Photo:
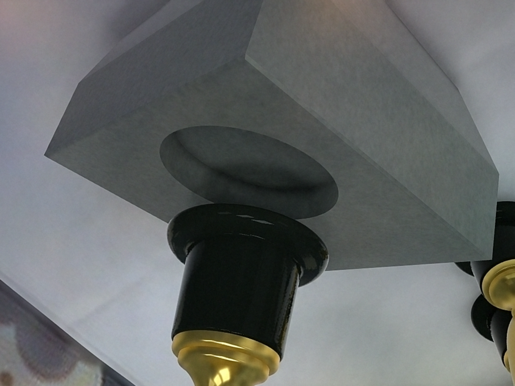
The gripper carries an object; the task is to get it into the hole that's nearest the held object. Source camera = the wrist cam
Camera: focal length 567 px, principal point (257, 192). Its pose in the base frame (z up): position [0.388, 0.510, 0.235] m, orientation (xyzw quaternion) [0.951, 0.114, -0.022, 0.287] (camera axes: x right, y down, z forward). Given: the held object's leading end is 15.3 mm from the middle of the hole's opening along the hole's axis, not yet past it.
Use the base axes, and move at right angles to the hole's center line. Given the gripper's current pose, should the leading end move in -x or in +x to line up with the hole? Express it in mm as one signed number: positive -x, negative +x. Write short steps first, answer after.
Move right ≈ -5.4 mm, along [1.00, -0.03, 0.04]
Move away from the camera ≈ -13.5 mm, along [-0.01, -0.85, -0.53]
x: -5.4 × 1.0 + -13.5 × -0.01 = -5.3 mm
Final answer: 5.3

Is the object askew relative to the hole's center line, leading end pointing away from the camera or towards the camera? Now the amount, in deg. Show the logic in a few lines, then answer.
Leading end at (247, 247)
30 mm back along its center line: (227, 345)
If it were straight, that would be at (218, 347)
The difference has a component of 2.6 px towards the camera
At about 0.6 px/mm, that's 2.6 / 0.6 = 4.3 mm
Its tail end leans asin(4.3 / 30) = 8° that way, so its leading end points away from the camera
Final answer: 8° away

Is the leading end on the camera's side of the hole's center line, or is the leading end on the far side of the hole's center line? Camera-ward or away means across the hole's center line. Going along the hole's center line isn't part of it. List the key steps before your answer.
Leading end at (247, 247), hole at (247, 178)
Gap along the axis ≈ 15.3 mm
Pushed straight in, it lands at (260, 201)
Its miss has a component of 18.9 px away from the camera
Scale that way ≈ 1.4 px/mm
Offset = 18.9 / 1.4 = 13.5 mm
Final answer: far side

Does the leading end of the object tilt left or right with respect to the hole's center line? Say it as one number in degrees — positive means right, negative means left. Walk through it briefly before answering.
Leading end at (247, 247)
30 mm back along its center line: (227, 345)
If it were straight, that would be at (218, 347)
The difference has a component of 7.3 px right
At about 3.69 px/mm, that's 7.3 / 3.69 = 2.0 mm
Its tail end leans asin(2.0 / 30) = 4° that way, so its leading end points left
Final answer: -4

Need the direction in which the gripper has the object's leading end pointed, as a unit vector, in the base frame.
[-0.01, 0.40, -0.91]

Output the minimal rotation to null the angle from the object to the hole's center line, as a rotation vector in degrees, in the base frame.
[8, -3, -2]

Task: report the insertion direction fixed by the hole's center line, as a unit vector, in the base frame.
[0.05, 0.53, -0.85]

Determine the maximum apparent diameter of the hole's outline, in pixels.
185

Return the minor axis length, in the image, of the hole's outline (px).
80

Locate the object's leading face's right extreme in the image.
(326, 265)

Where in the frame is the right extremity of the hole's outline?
(335, 203)

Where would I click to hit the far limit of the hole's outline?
(239, 211)

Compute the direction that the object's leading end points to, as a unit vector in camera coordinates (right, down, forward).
[0.17, -0.83, 0.54]
